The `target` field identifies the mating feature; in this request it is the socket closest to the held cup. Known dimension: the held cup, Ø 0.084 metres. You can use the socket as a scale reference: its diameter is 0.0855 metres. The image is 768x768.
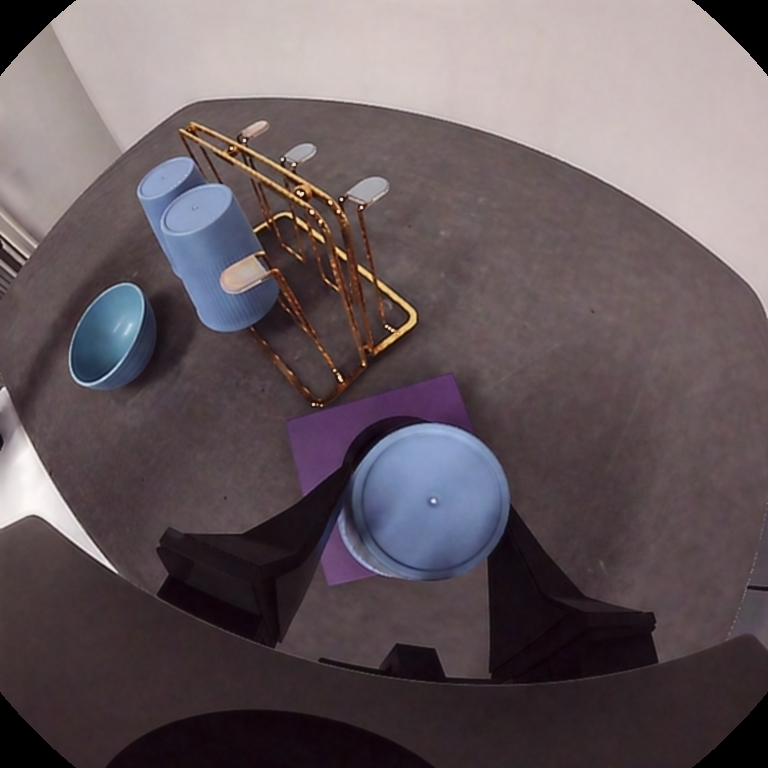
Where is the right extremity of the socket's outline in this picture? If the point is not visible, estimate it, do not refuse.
(465, 474)
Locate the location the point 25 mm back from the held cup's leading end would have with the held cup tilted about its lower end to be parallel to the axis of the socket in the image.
(403, 516)
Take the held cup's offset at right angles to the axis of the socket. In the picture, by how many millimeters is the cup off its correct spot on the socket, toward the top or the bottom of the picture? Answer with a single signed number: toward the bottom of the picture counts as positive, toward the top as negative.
+26.0 mm
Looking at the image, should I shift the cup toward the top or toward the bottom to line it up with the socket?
Shift it toward the top of the image.
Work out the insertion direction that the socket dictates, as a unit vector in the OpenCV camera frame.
[0.04, 0.34, 0.94]
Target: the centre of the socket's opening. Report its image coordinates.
(403, 476)
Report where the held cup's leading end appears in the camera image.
(402, 514)
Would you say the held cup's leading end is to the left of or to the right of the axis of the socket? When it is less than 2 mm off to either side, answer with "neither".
neither
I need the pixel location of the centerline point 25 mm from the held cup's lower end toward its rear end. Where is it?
(407, 512)
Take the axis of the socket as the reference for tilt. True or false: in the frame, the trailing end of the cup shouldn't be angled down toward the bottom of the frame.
False
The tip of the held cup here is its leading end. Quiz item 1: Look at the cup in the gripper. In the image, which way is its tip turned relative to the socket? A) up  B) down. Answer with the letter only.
B
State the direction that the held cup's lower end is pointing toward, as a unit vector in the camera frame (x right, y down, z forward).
[-0.04, 0.41, 0.91]
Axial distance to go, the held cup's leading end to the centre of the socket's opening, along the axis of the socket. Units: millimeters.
Hard to tell when looking along the axis: roughly 0 to 21 mm. A side view would settle it.
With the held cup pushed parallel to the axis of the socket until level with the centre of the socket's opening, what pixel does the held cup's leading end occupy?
(402, 513)
